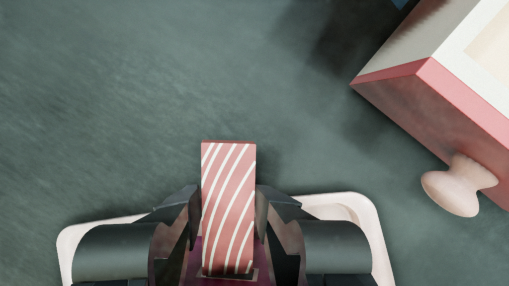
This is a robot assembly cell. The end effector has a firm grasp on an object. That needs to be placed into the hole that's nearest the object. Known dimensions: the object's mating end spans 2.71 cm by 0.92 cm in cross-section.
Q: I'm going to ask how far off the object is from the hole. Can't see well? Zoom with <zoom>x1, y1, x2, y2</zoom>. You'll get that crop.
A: <zoom>110, 96, 300, 286</zoom>
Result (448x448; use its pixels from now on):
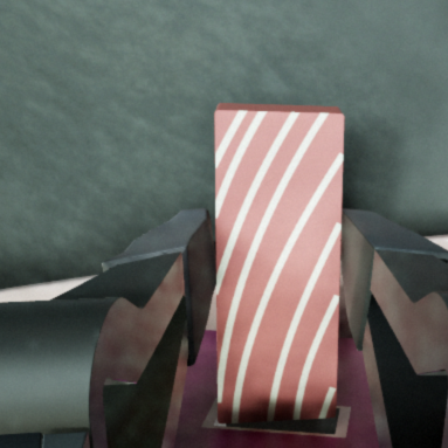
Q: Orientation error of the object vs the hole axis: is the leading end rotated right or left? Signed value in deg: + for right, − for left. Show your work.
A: Leading end at (276, 410)
50 mm back along its center line: (279, 206)
If it were straight, that would be at (274, 205)
The difference has a component of 4.6 px right
At about 4.49 px/mm, that's 4.6 / 4.49 = 1.0 mm
Its tail end leans asin(1.0 / 50) = 1° that way, so its leading end points left
Answer: -1
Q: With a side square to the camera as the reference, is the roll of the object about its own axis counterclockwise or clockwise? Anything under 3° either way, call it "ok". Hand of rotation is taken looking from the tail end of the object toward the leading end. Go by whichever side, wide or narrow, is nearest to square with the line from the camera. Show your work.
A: Across its leading end, its midline runs from (218, 412) to (334, 407)
Square to the camera, that would run from (218, 411) to (334, 408)
So it's rolled about 2° counterclockwise
Answer: ok
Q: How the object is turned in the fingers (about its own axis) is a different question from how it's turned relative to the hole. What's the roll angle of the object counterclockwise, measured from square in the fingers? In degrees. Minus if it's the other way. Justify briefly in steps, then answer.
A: Across its leading end, its midline runs from (218, 412) to (334, 407)
Square in the fingers, that would run from (218, 412) to (334, 408)
So it's rolled about 1° counterclockwise
Answer: 1
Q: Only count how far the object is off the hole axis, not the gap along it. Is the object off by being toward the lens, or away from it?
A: Away from the lens, 2.5 mm.
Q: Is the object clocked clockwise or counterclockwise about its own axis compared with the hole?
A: Counterclockwise
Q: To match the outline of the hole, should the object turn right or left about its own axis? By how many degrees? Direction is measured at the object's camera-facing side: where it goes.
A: Left, 13°
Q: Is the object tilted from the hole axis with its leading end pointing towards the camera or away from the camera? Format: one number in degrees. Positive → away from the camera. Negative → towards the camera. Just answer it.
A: 1
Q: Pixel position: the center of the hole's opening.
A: (278, 416)
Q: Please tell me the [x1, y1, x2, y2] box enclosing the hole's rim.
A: [213, 400, 340, 434]
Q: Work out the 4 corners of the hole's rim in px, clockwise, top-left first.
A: (225, 400), (340, 408), (335, 434), (213, 425)
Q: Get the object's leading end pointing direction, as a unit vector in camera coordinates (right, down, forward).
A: [-0.03, 0.98, 0.18]
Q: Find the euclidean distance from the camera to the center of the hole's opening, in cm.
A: 17.7 cm
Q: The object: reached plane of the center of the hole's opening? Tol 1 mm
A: Yes
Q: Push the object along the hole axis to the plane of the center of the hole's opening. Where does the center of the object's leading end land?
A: (276, 410)
